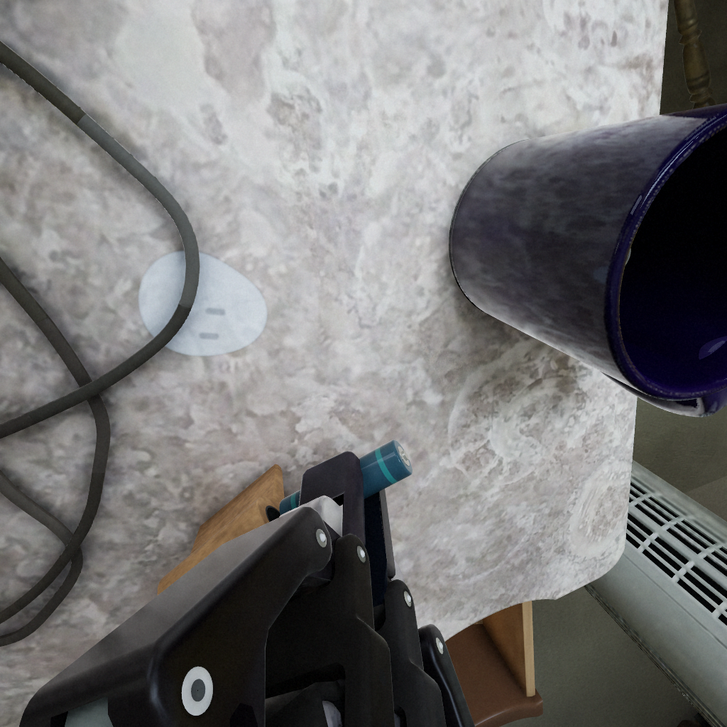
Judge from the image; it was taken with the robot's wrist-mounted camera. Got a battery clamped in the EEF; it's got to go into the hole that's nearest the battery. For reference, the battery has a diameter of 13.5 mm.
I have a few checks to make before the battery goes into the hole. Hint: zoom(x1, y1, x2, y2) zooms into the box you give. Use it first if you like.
zoom(220, 410, 420, 610)
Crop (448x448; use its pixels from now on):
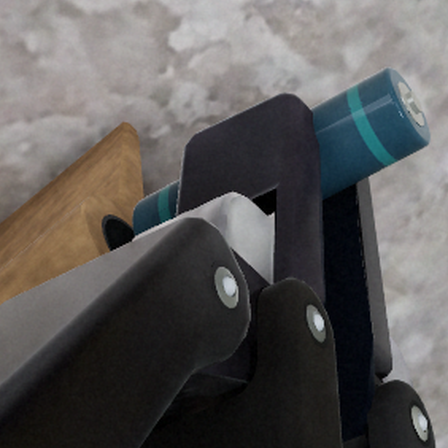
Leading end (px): (154, 240)
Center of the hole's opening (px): (133, 254)
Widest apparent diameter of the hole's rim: 86 px
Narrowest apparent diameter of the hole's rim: 31 px
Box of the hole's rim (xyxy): [105, 218, 161, 290]
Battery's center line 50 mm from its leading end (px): (414, 102)
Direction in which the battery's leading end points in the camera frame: [-0.84, 0.50, 0.20]
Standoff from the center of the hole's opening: 5.1 mm
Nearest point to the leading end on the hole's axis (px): (157, 234)
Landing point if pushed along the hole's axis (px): (130, 259)

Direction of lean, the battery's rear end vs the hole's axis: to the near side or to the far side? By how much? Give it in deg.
Near side, 10°

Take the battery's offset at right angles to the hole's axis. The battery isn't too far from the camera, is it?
No, it isn't.

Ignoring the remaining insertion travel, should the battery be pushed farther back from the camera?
Yes.

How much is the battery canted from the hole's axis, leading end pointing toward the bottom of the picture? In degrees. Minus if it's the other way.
-11

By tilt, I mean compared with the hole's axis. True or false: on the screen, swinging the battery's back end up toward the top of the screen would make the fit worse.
False
